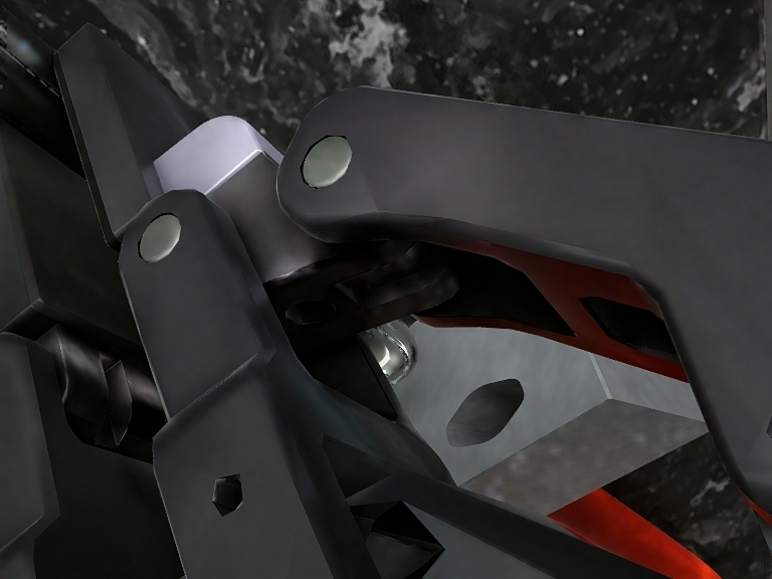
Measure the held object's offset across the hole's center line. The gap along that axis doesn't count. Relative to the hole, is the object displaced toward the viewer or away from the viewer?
Away from the viewer
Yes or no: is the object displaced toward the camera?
No
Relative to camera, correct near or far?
Near
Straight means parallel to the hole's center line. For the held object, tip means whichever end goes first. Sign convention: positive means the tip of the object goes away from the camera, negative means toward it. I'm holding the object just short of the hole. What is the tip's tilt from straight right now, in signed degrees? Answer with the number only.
9
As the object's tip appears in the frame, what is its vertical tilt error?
Tip tilted down
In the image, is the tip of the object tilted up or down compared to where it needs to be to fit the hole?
down
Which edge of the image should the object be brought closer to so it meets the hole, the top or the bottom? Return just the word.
bottom
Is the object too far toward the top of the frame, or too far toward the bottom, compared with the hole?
Too far toward the top
